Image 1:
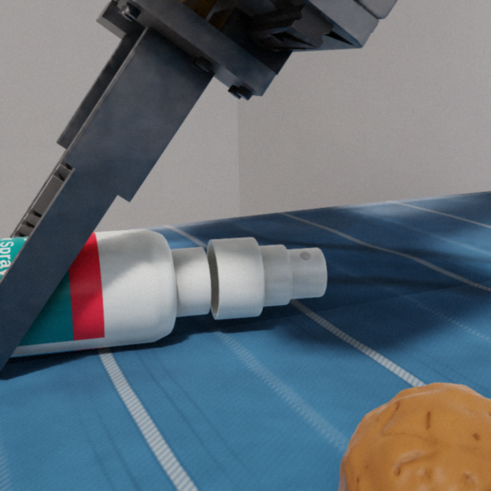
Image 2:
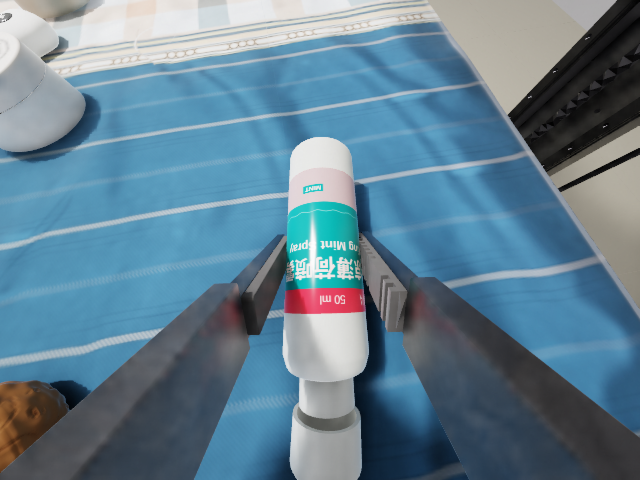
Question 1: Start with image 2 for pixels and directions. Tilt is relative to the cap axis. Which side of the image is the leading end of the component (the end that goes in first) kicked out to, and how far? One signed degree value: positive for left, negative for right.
-3°

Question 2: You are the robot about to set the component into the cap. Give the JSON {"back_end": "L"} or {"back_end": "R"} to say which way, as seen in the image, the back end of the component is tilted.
{"back_end": "L"}
